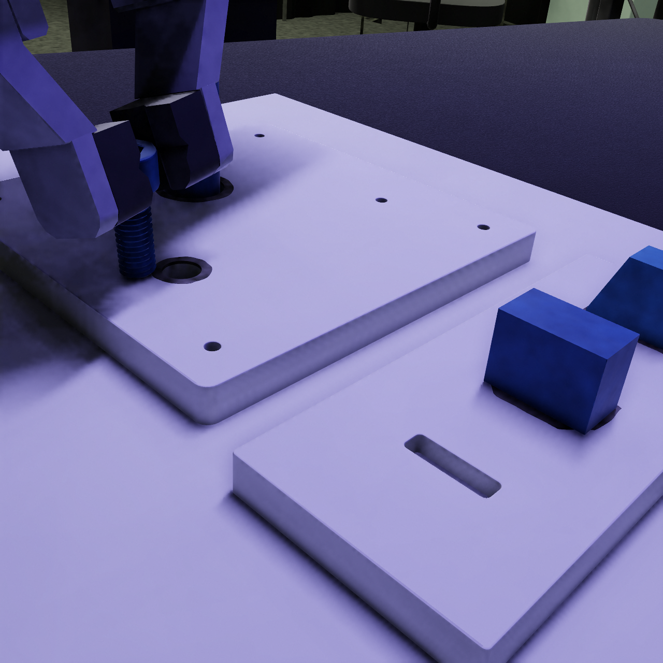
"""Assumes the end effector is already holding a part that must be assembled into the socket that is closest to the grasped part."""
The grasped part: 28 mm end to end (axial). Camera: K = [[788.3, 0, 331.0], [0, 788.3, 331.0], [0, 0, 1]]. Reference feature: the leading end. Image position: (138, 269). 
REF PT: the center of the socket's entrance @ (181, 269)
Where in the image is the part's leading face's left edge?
(119, 270)
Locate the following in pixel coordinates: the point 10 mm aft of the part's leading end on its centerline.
(133, 229)
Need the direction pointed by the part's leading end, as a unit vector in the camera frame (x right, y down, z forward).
[-0.05, 0.81, 0.58]
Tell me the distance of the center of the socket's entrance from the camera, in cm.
18.1 cm
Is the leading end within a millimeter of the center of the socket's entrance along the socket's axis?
Yes
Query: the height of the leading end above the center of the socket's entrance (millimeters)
0.6 mm
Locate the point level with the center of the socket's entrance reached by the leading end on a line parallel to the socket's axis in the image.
(138, 272)
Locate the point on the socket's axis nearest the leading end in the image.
(181, 267)
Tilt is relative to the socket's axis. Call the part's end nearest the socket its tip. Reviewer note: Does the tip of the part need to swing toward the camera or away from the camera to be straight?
The tip needs to swing 3° toward the camera.
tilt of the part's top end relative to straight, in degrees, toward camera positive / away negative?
+3°
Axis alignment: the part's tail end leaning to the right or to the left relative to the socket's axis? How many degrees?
Left, 2°
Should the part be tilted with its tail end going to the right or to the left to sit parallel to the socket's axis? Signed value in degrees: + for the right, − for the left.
2
